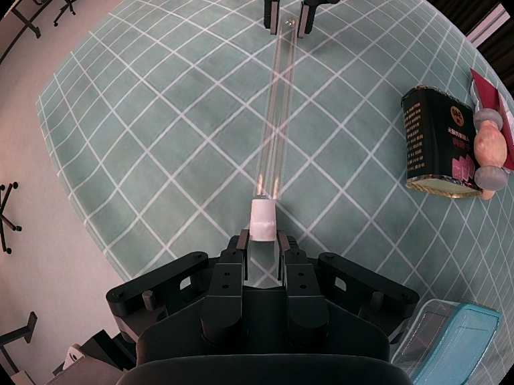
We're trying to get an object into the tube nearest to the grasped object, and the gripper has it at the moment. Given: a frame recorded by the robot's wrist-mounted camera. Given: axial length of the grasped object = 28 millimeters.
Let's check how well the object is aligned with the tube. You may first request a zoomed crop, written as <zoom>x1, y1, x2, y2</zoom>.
<zoom>220, 180, 320, 280</zoom>
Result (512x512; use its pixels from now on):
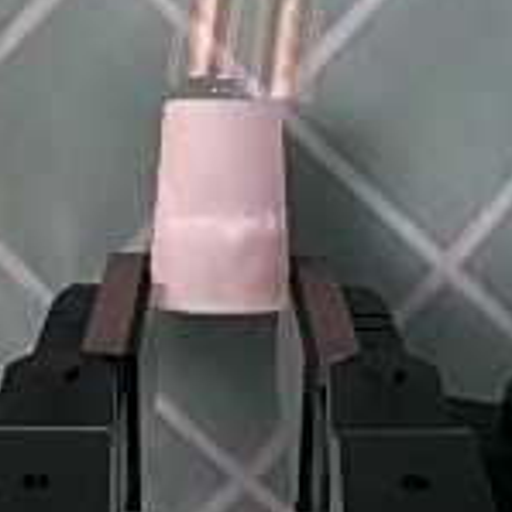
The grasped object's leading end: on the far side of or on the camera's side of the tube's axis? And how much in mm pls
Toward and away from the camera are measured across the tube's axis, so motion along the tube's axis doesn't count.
Unclear from this view: somewhere between 7.0 mm to the camera's side and 16.0 mm to the far side. A closer look or another angle would help.
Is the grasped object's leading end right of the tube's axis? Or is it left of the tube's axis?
Left
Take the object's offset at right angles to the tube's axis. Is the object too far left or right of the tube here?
left
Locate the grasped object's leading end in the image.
(222, 101)
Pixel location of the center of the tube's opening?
(238, 90)
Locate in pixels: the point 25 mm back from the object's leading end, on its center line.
(219, 283)
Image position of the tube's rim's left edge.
(172, 81)
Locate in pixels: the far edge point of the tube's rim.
(237, 96)
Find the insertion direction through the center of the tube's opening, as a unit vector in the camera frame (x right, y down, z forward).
[0.14, -0.98, 0.10]
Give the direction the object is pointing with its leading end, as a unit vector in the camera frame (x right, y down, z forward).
[0.02, -1.00, 0.09]
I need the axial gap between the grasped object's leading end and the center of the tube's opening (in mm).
1.8 mm
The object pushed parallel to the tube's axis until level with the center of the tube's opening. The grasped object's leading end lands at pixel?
(224, 89)
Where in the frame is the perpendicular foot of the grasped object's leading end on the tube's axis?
(236, 103)
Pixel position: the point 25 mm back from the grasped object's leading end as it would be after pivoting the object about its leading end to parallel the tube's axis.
(197, 281)
